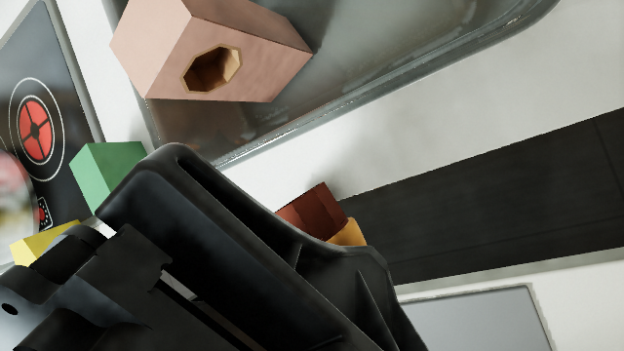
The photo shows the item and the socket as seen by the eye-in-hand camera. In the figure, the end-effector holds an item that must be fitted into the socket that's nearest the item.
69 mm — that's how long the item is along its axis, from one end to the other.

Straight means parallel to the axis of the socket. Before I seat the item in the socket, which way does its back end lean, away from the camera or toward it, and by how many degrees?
Away from the camera, by 8 degrees.
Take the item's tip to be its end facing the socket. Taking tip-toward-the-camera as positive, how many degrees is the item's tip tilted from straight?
8 degrees
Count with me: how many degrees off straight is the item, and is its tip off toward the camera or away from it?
8 degrees, toward the camera.
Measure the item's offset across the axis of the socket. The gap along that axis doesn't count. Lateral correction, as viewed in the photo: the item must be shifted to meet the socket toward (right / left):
Right
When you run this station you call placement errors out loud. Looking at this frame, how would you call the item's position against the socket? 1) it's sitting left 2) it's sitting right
1
